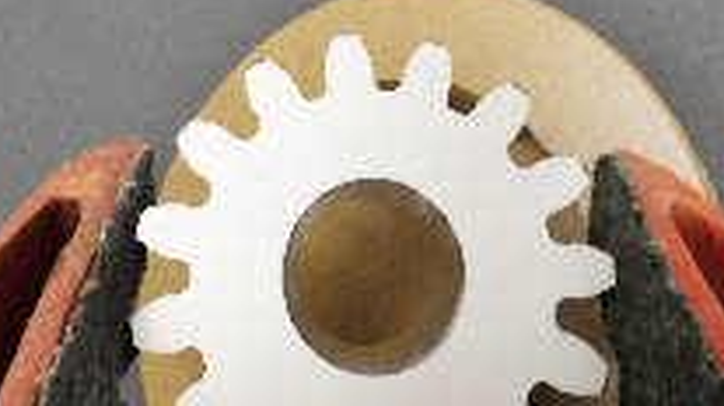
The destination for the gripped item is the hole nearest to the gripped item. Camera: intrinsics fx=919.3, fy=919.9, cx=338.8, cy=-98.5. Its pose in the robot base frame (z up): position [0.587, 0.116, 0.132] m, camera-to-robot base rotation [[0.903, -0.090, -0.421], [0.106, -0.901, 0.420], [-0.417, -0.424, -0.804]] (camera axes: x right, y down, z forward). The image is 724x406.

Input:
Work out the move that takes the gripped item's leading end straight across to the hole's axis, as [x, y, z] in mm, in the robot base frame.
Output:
[-0.2, 0.8, 0.0]
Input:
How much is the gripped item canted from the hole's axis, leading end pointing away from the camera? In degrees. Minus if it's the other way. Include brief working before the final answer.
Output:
Leading end at [362, 270]
20 mm back along its center line: [370, 272]
If it were straight, that would be at [277, 248]
The difference has a component of 86.3 px closer to the camera
At about 9.71 px/mm, that's 86.3 / 9.71 = 8.9 mm
Its tail end leans asin(8.9 / 20) = 26° that way, so its leading end points farther from the camera
=> 26
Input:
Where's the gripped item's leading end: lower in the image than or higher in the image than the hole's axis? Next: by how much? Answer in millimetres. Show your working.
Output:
Leading end at [362, 270], hole at [395, 272]
Gap along the axis ≈ 10.6 mm
Pushed straight in, it lands at [396, 279]
Its miss has a component of 6.6 px down in the image
Scale that way ≈ 8.85 px/mm
Offset = 6.6 / 8.85 = 0.7 mm
=> Lower, 0.7 mm
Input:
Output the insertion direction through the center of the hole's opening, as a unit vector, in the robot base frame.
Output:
[0.00, 0.00, -1.00]
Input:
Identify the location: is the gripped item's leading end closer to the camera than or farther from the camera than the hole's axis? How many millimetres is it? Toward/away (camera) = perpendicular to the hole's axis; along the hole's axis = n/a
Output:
Closer, 0.3 mm
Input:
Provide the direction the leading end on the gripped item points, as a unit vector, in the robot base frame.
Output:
[-0.44, 0.06, -0.90]
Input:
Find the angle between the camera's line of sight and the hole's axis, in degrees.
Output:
22 degrees
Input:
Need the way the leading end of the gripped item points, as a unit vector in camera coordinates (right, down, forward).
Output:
[-0.02, 0.36, 0.93]
